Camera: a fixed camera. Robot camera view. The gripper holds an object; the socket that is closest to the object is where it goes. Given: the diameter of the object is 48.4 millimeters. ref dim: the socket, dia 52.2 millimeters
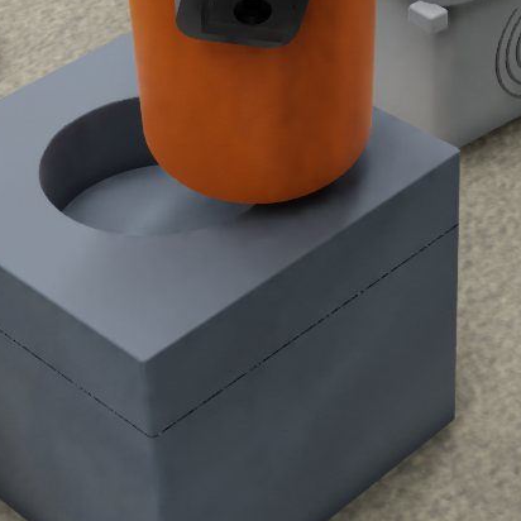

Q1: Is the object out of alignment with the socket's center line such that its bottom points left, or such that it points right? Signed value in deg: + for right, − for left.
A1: -0.5
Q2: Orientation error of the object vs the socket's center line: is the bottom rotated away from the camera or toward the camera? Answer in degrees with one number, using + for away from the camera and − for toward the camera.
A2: 13.3
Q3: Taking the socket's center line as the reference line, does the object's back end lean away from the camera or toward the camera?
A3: toward
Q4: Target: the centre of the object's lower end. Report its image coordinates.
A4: [257, 118]
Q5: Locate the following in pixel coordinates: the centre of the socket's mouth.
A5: [161, 159]
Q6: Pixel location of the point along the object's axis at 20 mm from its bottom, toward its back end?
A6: [255, 51]
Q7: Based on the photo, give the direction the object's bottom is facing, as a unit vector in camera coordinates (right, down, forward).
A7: [-0.01, 0.64, 0.77]
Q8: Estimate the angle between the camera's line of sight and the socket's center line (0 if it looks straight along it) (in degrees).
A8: 54.8 degrees
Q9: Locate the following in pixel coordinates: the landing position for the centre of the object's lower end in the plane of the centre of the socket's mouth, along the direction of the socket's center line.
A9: [260, 156]
